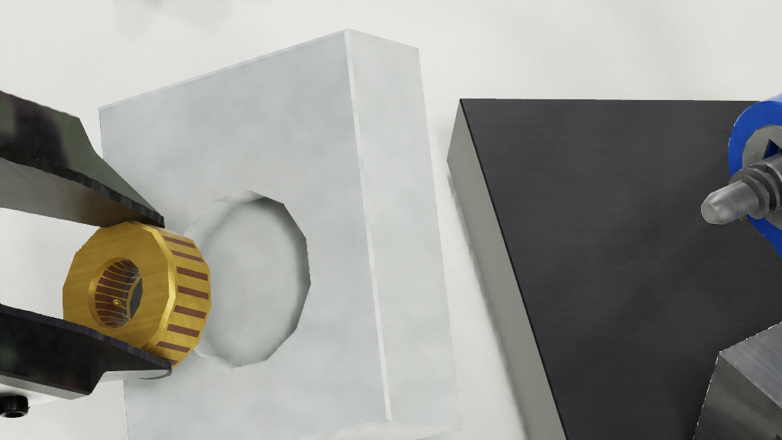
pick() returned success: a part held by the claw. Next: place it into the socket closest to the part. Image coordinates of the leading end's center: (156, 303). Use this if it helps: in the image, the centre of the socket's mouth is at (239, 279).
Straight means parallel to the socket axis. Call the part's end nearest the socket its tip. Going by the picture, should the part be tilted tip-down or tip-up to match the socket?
tip-up
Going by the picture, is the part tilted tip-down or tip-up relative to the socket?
tip-down
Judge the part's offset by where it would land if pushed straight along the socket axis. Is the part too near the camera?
No
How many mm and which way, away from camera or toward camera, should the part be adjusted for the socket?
14 mm toward the camera.
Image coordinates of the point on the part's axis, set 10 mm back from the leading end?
(122, 294)
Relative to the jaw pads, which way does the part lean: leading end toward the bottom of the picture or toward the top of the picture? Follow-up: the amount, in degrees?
Up, 1°
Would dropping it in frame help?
No
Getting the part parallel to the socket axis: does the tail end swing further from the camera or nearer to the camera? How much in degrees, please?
Nearer, 1°
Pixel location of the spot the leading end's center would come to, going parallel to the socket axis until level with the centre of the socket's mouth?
(178, 306)
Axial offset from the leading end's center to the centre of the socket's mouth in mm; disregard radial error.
6 mm
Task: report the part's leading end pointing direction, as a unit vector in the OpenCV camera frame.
[0.59, 0.19, 0.78]
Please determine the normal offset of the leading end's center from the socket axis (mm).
16 mm
